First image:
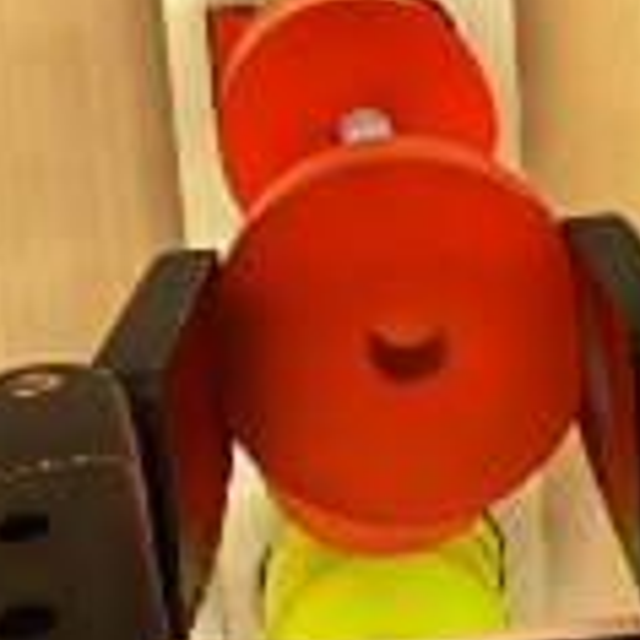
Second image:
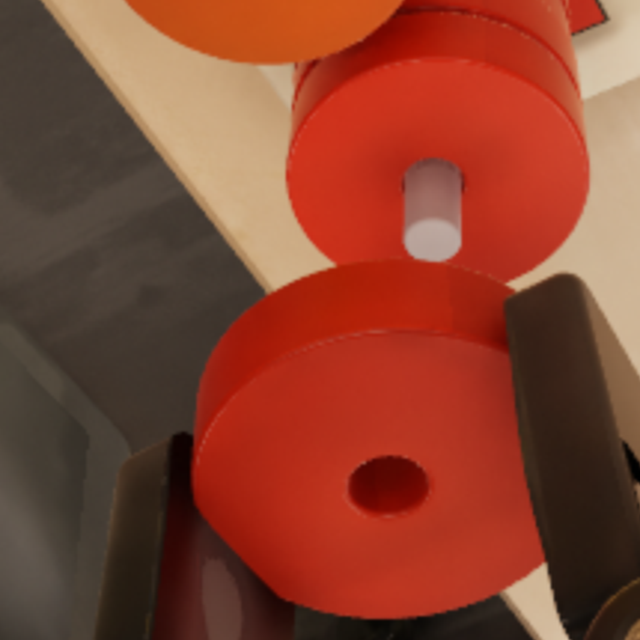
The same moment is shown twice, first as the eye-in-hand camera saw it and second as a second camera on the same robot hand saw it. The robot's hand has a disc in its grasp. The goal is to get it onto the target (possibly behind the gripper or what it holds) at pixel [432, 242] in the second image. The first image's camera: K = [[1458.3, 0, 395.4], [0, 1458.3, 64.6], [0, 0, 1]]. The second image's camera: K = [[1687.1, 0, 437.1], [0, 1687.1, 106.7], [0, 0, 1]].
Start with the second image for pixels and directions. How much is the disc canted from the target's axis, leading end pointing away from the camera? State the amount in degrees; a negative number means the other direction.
3

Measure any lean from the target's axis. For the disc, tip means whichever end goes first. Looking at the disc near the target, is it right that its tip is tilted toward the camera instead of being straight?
No

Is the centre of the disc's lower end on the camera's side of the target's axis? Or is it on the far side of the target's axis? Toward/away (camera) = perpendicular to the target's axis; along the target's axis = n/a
camera's side

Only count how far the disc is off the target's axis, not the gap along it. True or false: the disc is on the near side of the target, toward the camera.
True

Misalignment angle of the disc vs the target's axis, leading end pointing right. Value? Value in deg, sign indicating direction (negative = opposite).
-4

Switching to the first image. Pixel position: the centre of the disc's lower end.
[398, 311]

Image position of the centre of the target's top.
[371, 150]

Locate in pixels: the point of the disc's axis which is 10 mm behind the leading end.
[400, 346]

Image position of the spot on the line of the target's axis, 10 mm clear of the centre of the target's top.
[377, 167]

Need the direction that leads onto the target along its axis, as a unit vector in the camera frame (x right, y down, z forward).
[-0.09, -0.14, 0.99]

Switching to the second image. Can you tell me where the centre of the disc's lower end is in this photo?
[390, 407]

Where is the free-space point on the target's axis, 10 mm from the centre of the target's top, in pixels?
[431, 300]

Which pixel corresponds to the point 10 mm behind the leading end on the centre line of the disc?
[394, 482]

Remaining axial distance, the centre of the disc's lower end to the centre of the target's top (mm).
35.0 mm

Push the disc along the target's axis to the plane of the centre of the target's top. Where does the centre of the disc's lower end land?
[396, 182]

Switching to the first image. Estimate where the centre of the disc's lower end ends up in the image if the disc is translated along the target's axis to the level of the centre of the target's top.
[372, 225]

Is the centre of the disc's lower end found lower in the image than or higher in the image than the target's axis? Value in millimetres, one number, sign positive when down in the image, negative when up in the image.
9.6

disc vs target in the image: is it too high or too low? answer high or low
low
